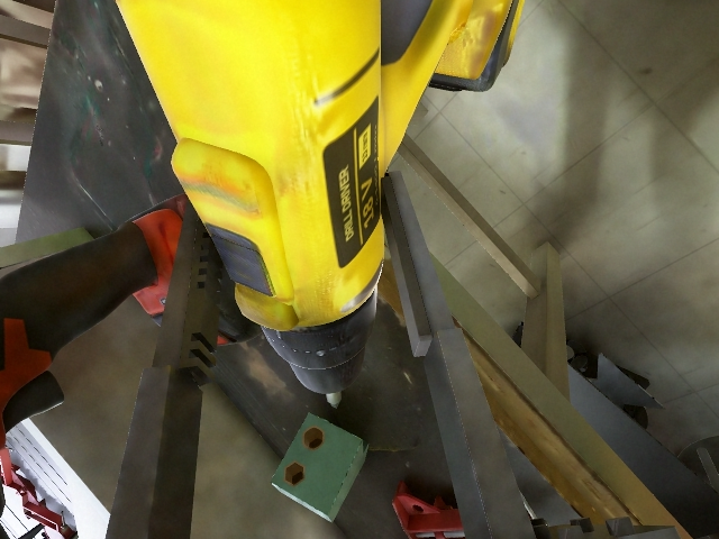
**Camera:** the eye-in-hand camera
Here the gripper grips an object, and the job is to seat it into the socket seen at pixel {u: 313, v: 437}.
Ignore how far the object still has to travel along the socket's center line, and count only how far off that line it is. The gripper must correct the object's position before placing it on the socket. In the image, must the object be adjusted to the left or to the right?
To the left
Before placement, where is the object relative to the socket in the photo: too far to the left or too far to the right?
It's too far to the right.
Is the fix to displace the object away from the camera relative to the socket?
No
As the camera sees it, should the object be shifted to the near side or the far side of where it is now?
the near side
